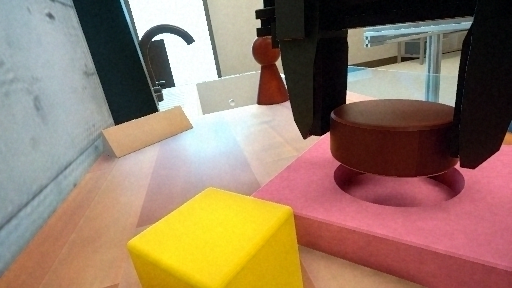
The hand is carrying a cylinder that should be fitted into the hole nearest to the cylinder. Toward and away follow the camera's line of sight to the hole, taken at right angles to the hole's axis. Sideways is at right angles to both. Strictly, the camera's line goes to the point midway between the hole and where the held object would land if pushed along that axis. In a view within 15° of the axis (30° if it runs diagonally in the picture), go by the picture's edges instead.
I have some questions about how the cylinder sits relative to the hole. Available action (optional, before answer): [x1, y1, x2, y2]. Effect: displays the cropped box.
[232, 8, 512, 288]
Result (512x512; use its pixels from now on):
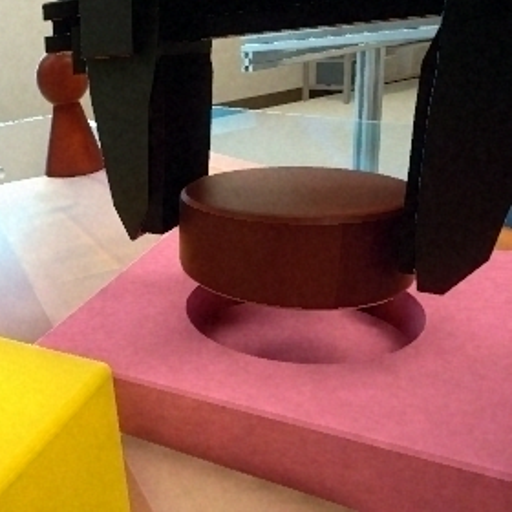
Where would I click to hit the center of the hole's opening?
(295, 304)
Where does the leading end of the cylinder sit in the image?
(287, 267)
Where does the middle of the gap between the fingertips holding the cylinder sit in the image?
(281, 245)
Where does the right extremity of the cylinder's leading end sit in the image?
(412, 275)
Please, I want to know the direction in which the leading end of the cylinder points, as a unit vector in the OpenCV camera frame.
[0.09, 0.94, 0.33]
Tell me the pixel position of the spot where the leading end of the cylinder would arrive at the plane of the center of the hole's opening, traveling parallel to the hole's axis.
(287, 306)
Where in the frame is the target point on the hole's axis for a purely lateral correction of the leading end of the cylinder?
(295, 265)
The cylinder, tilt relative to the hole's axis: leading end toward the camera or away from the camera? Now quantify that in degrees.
Toward, 2.3°
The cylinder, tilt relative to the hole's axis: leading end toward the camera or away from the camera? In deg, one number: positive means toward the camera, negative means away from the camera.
2.3
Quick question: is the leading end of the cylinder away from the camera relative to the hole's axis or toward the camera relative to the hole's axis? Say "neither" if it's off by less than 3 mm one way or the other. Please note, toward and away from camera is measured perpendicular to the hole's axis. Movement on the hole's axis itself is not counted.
neither
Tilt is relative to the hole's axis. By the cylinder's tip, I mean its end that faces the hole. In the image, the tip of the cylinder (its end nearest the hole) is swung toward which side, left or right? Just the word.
left
